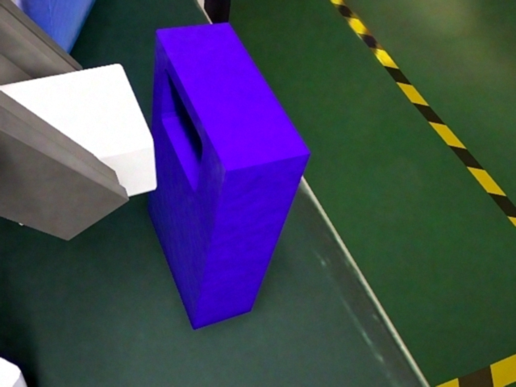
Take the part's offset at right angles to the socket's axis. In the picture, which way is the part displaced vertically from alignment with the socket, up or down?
Up
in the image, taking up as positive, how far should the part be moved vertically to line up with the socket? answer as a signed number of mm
-3.7 mm
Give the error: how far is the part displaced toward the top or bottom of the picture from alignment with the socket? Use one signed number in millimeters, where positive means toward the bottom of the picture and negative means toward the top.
-3.7 mm
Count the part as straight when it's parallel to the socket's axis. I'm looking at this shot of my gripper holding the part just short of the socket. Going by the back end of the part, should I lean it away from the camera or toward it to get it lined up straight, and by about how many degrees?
Toward the camera, 4°
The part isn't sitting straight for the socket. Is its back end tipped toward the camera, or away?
Away
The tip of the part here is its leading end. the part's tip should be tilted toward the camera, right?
no
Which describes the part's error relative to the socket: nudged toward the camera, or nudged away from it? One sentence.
It's nudged toward the camera.
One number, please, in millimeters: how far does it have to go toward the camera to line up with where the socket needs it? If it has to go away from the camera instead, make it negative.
-2.5 mm
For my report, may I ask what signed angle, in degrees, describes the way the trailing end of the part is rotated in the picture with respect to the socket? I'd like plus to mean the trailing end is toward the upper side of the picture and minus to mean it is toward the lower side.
-3°
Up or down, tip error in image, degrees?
Up 3°
